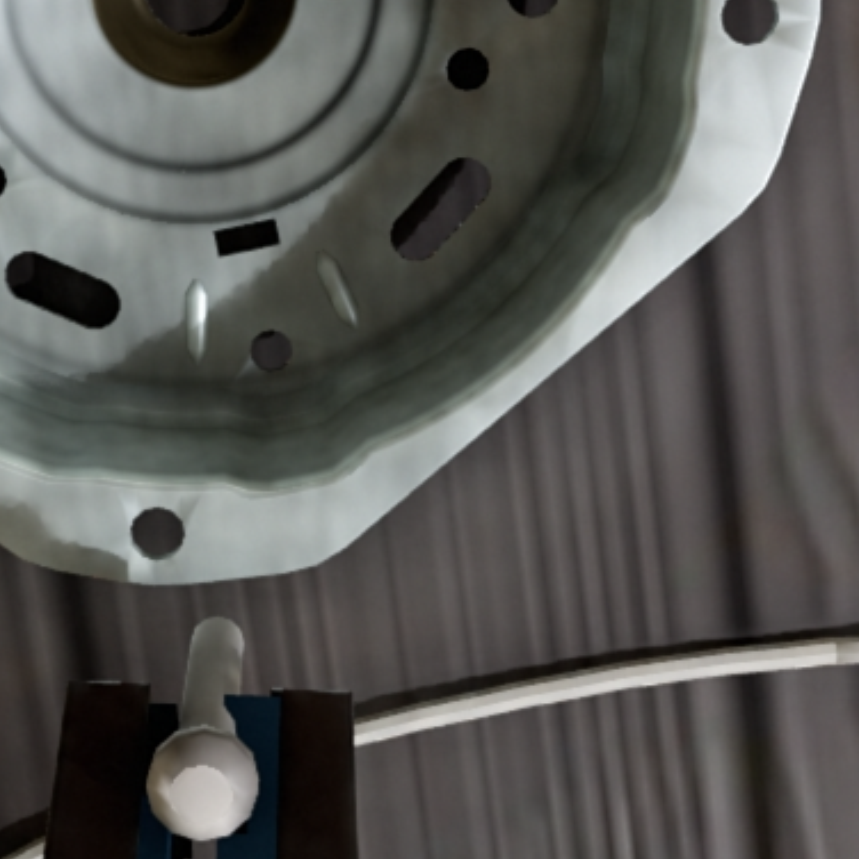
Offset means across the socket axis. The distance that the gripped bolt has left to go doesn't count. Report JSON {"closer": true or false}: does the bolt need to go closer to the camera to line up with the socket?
{"closer": true}
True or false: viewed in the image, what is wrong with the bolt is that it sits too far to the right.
True
